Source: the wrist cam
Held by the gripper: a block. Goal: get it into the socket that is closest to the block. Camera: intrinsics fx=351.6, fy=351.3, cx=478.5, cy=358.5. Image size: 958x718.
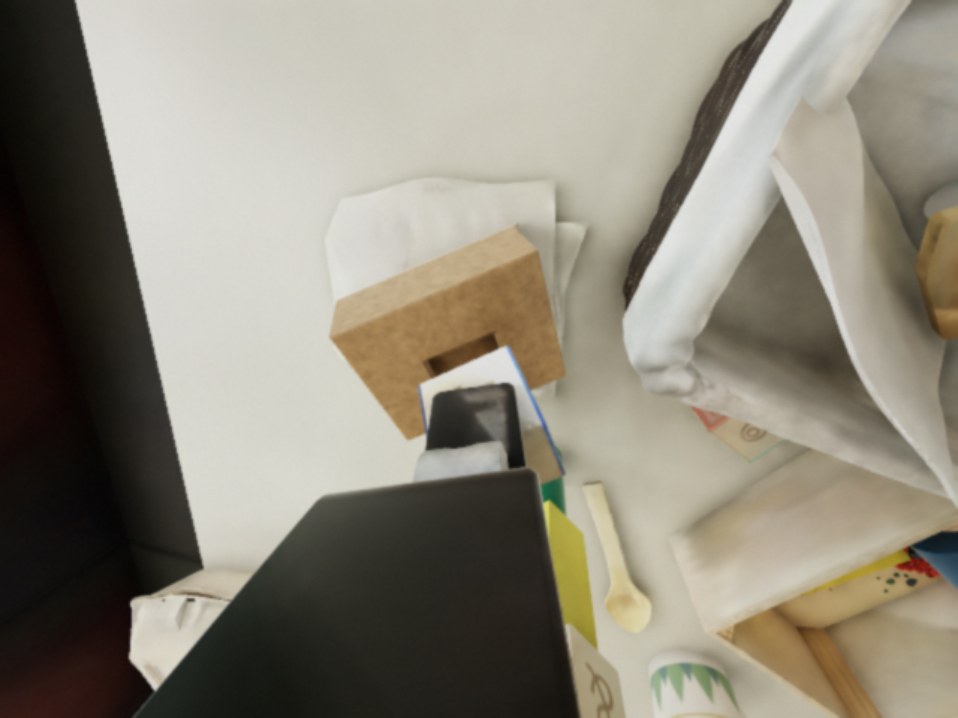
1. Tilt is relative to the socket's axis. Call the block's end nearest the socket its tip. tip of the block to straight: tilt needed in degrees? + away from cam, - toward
+6°
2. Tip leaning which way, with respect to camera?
Toward the camera.
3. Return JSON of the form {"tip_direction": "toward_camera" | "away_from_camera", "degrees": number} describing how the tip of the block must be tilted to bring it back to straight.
{"tip_direction": "away_from_camera", "degrees": 6}
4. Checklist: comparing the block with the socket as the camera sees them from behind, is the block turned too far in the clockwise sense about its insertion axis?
No
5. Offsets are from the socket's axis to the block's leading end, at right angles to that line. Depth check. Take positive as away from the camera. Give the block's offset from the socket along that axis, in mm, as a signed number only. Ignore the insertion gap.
-15.9
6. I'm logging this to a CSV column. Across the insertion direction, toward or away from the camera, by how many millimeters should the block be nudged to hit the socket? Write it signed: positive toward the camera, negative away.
-15.9
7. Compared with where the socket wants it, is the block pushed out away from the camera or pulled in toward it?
Pulled in
